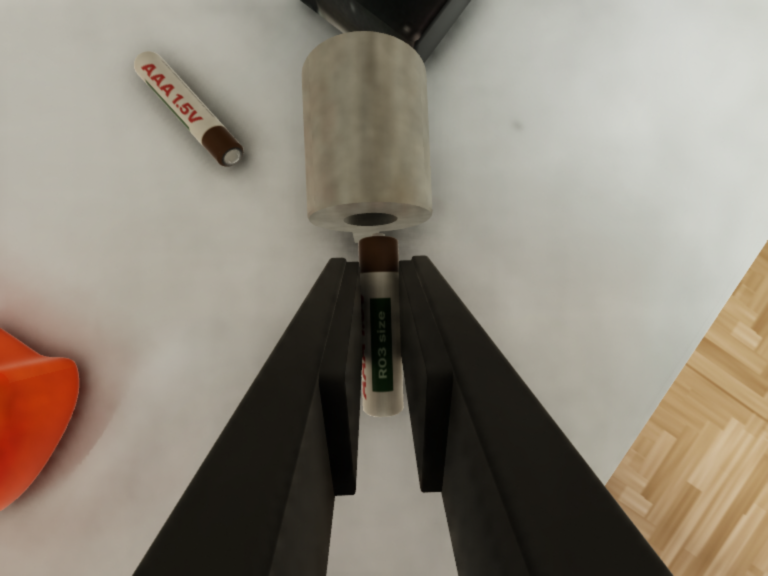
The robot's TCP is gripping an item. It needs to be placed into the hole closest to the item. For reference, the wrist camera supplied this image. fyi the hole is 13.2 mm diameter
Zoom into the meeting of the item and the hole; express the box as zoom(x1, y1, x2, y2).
zoom(290, 160, 510, 380)
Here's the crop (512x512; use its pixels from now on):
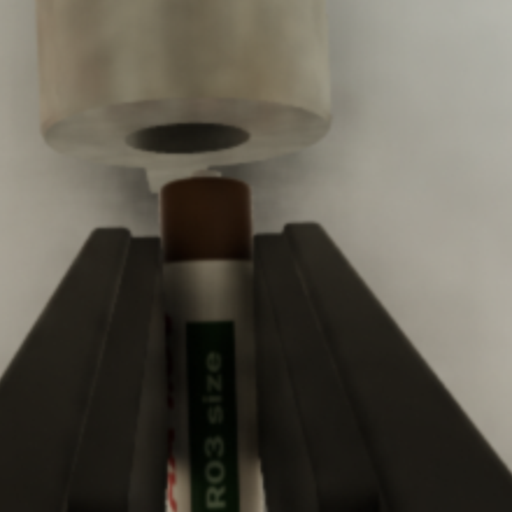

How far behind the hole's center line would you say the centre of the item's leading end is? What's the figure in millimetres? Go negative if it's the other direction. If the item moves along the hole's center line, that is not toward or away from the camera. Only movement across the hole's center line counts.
2.8

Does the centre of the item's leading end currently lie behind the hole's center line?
Yes

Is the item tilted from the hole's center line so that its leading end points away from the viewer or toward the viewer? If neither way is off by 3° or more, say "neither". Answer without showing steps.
neither

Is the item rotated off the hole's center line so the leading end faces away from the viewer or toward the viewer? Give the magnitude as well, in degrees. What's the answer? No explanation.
Away, 1°

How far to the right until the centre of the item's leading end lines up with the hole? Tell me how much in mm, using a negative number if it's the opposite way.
-1.7

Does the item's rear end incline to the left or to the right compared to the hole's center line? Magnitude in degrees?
Left, 1°
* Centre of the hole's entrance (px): [187, 139]
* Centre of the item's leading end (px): [205, 173]
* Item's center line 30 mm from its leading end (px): [213, 448]
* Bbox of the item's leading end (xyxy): [161, 163, 248, 181]
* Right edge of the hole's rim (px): [250, 137]
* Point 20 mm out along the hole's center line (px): [196, 329]
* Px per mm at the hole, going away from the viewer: 2.3
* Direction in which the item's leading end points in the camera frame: [-0.03, -1.00, 0.03]
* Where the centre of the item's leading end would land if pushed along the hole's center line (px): [203, 145]
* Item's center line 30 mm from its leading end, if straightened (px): [216, 447]
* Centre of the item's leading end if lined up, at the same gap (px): [189, 168]
